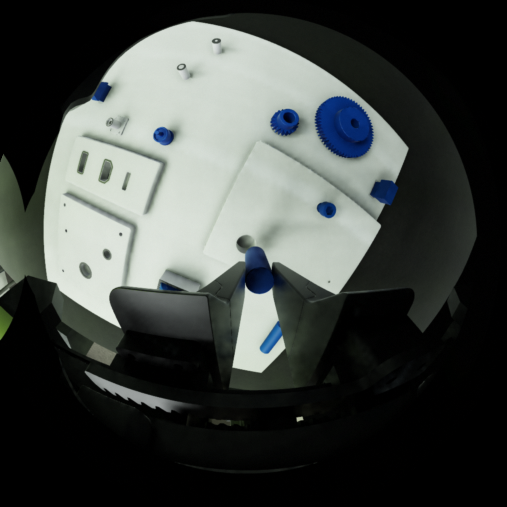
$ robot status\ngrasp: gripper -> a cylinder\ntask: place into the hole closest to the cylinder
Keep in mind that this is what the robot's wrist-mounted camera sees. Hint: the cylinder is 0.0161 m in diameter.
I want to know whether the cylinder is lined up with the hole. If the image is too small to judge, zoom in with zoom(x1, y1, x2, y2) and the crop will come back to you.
zoom(200, 210, 310, 320)
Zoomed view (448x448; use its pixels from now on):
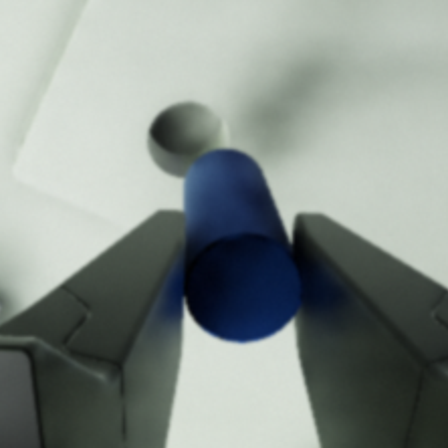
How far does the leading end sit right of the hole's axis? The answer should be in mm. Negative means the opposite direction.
5
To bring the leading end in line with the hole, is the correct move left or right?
left
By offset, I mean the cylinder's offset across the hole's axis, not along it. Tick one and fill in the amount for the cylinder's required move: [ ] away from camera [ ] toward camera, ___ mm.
Toward camera, 6 mm
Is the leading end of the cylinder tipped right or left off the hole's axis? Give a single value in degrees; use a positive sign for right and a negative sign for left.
1
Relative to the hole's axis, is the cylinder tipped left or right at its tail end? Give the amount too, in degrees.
1 degree left
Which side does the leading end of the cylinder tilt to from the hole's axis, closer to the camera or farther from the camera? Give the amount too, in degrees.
8 degrees farther
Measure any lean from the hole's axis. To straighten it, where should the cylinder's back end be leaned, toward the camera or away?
It should be leaned away from the camera.
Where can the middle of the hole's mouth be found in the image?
(188, 140)
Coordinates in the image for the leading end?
(224, 188)
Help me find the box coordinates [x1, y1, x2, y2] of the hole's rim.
[147, 102, 228, 177]
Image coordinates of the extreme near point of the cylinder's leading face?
(216, 148)
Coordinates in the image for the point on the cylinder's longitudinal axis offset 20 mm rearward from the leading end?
(230, 221)
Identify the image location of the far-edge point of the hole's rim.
(196, 177)
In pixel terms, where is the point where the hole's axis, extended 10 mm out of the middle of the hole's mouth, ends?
(191, 158)
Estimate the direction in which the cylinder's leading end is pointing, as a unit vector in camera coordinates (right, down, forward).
[-0.05, -0.27, 0.96]
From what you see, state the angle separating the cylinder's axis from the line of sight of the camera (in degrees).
16
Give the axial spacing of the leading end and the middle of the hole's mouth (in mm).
14
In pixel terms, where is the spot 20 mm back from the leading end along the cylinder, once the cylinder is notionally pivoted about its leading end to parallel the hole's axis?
(236, 234)
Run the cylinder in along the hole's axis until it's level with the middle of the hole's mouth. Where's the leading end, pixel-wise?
(217, 162)
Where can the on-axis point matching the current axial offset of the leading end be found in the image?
(192, 165)
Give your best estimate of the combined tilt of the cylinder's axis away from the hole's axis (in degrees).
8
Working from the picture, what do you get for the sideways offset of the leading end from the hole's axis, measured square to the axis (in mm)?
8
